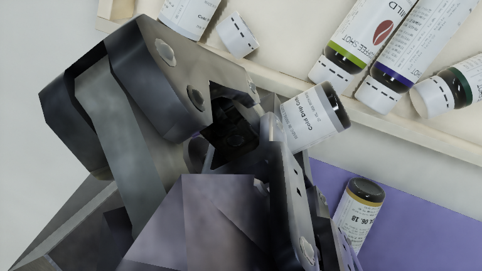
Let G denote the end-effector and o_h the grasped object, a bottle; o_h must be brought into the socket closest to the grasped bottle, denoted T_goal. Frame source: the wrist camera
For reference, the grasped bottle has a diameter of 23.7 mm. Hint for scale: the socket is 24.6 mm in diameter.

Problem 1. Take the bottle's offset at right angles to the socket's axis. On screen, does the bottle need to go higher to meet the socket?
Yes

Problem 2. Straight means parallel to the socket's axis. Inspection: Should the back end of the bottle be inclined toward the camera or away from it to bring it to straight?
The back end should be inclined 8.5° toward the camera.
